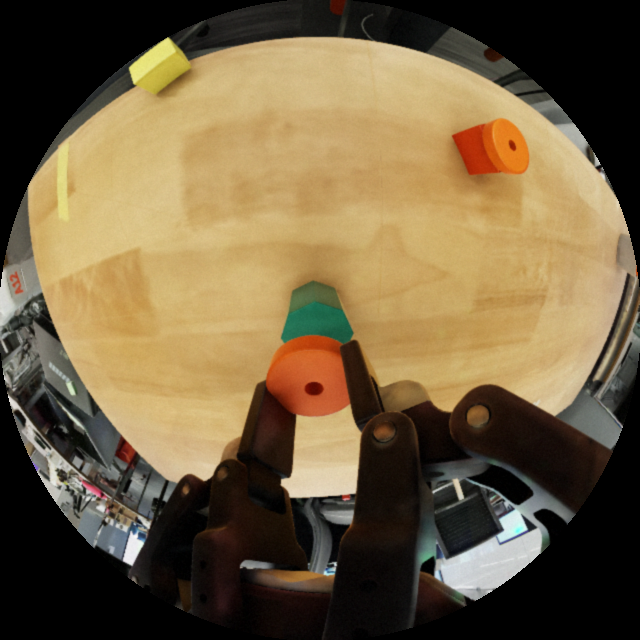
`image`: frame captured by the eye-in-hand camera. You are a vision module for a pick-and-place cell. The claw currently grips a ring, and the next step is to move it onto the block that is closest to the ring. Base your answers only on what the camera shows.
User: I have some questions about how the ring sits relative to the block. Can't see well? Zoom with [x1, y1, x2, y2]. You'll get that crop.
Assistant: [220, 310, 380, 470]
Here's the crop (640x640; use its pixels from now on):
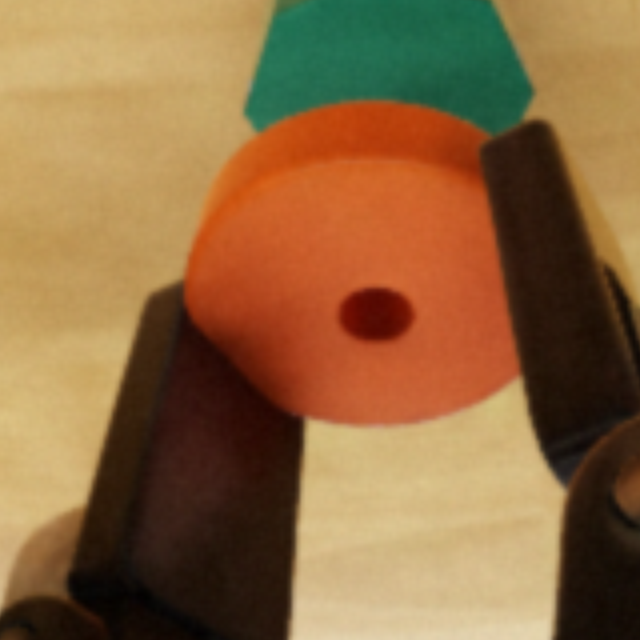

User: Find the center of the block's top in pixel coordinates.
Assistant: (388, 105)

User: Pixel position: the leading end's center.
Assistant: (373, 248)

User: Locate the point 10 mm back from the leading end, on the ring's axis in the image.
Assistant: (373, 313)

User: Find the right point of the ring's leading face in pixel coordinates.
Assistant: (547, 238)

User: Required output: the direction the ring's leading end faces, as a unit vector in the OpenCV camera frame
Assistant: [-0.02, -0.44, 0.90]

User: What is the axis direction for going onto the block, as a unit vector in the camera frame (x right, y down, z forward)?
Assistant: [-0.05, -0.45, 0.89]

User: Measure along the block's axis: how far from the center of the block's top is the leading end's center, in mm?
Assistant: 30.9 mm

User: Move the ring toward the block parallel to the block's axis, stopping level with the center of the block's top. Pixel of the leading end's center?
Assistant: (367, 99)

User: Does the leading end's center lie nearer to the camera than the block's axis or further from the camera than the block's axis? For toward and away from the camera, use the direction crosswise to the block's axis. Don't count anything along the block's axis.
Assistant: Nearer

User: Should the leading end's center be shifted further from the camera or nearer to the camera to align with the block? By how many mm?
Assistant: 1.2 mm further

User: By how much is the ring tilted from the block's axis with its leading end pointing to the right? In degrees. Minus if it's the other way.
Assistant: 2

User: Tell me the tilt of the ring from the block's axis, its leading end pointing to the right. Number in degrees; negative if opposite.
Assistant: 2
